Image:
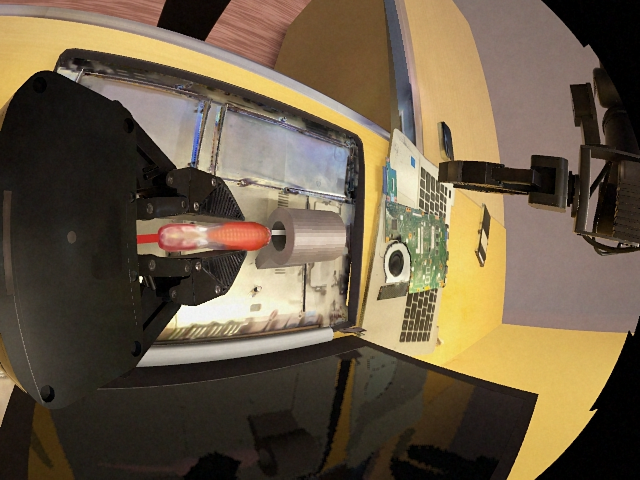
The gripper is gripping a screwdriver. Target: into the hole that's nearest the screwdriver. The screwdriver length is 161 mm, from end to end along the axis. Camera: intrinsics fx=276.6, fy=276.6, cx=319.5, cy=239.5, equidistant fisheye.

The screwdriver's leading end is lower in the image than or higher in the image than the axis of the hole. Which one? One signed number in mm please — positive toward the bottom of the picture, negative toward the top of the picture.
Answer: -0.6

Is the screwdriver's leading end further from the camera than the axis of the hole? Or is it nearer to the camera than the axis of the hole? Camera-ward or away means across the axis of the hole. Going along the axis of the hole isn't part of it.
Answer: Further

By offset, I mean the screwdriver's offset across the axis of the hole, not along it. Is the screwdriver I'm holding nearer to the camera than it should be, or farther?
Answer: It's farther than it should be.

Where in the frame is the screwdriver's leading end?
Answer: [267, 235]

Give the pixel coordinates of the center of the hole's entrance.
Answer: [278, 236]

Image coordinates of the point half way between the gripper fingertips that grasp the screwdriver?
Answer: [229, 235]

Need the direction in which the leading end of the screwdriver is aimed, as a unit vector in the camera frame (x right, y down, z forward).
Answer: [0.77, -0.03, 0.64]

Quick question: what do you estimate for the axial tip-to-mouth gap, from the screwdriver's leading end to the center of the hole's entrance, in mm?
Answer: 5.5 mm

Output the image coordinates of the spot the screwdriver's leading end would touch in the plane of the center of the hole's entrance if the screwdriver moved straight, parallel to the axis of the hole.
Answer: [273, 235]

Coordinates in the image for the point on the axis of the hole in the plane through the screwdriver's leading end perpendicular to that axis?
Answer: [272, 236]
